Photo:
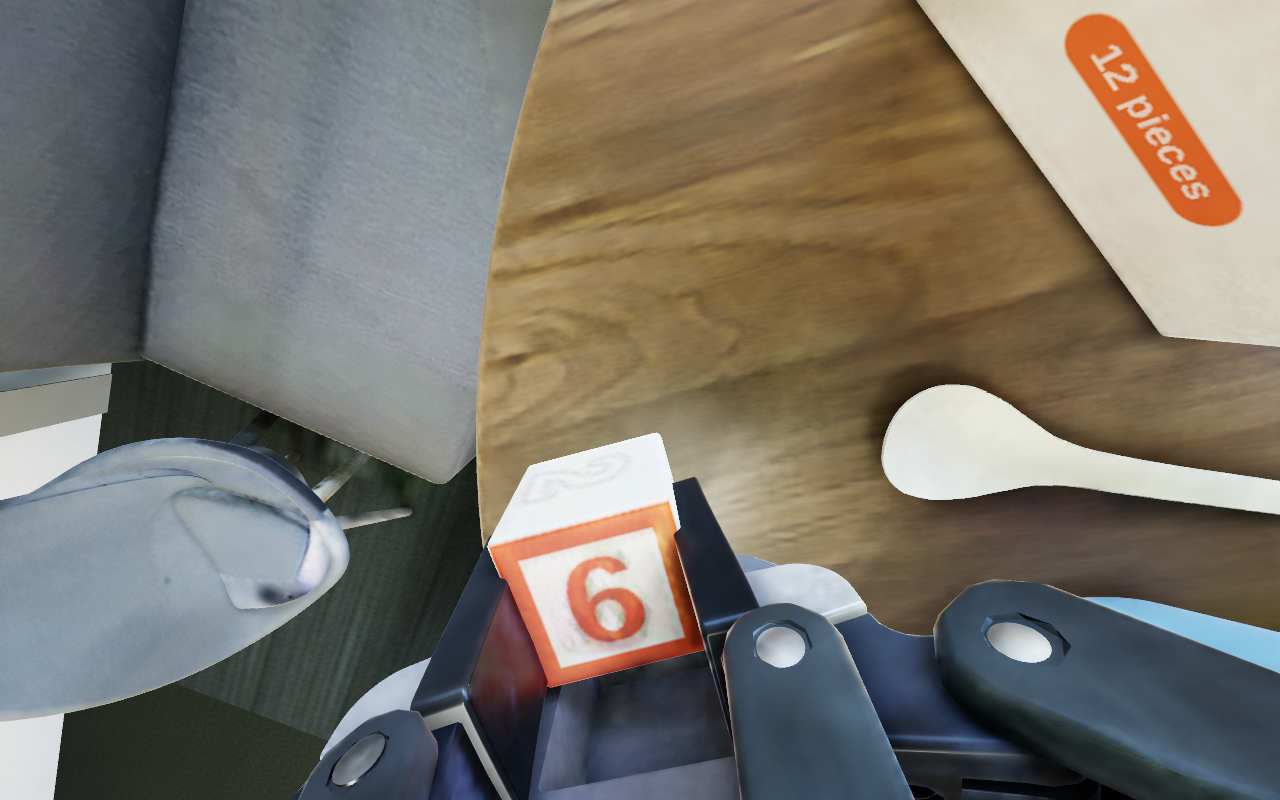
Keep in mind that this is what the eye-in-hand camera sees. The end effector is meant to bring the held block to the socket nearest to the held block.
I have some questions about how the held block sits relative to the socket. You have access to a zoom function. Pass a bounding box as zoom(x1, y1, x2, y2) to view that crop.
zoom(390, 300, 890, 800)
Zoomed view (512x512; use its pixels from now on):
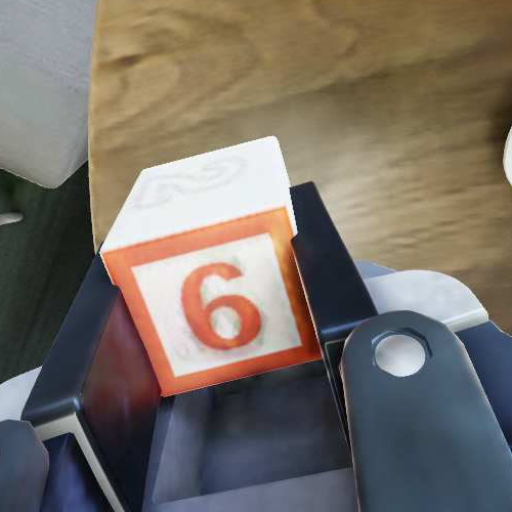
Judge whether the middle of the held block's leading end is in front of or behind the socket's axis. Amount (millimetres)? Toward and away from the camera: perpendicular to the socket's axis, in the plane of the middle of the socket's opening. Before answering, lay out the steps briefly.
Leading end at (245, 315), socket at (266, 381)
Gap along the axis ≈ 5.3 mm
Pushed straight in, it lands at (252, 338)
Its miss has a component of 45.8 px away from the viewer
Scale that way ≈ 3.94 px/mm
Offset = 45.8 / 3.94 = 11.6 mm
Answer: 11.6 mm behind
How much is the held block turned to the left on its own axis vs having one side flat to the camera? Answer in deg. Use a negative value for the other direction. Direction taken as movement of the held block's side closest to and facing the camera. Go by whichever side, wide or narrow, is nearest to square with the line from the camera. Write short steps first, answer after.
Across its leading end, its midline runs from (173, 332) to (319, 298)
Square to the camera, that would run from (172, 344) to (315, 287)
So it's rolled about 13° to the left
Answer: 13
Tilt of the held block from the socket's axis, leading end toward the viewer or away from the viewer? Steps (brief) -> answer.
If it were straight, the held block would be seen about 54° from end-on
It's seen about 52° from end-on
Its rear end leans 54 - 52 = 2° toward the viewer, so its leading end points away from the viewer
Answer: away
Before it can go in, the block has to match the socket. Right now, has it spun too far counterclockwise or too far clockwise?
counterclockwise
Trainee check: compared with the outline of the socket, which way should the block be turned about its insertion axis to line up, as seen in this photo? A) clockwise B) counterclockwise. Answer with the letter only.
A
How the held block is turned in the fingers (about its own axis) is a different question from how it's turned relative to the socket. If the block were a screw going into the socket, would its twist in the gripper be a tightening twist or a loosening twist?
It would be a tightening twist of 3 degrees.
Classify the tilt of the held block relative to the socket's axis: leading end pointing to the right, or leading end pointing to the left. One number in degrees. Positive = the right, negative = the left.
1
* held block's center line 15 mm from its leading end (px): (224, 250)
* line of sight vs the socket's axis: 47 deg
